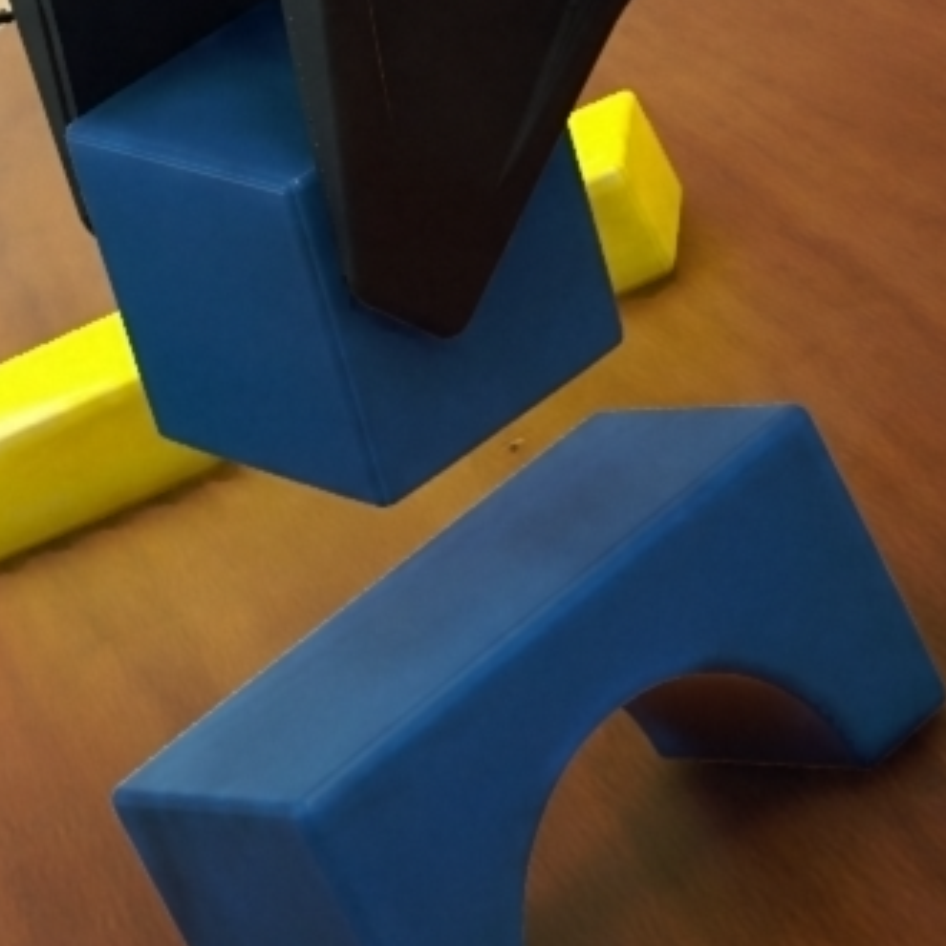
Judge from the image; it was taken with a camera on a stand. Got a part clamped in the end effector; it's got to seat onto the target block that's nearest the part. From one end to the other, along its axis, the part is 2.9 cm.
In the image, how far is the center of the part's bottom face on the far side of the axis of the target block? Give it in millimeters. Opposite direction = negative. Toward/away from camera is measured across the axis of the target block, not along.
2.7

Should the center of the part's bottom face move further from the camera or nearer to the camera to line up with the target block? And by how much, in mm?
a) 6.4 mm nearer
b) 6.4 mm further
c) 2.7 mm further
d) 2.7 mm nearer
d

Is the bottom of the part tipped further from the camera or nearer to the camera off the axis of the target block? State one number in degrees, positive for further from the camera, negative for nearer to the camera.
12

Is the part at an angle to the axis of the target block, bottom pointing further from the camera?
yes

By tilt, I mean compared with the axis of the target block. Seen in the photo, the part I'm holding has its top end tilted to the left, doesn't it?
No

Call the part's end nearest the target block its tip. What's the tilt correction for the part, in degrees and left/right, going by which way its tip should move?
10° right

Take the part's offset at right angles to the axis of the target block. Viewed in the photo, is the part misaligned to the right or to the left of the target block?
Right

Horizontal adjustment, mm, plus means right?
-2.9 mm
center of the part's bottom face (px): (391, 391)
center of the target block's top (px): (456, 592)
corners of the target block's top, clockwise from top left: (97, 793), (594, 404), (810, 395), (298, 807)
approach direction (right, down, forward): [0.45, 0.87, 0.19]
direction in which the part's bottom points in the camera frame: [0.27, 0.88, 0.39]
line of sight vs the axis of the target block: 71°

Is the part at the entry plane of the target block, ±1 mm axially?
no
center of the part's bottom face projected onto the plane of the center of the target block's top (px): (482, 567)
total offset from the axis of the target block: 3.9 mm
